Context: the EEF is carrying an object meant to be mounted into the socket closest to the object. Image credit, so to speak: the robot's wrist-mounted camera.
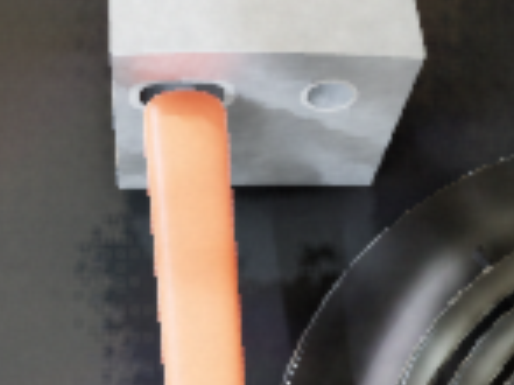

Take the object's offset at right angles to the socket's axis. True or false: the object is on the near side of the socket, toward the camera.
True
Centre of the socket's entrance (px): (182, 95)
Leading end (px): (183, 95)
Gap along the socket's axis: 1 mm
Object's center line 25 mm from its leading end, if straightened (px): (189, 197)
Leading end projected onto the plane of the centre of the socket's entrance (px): (182, 90)
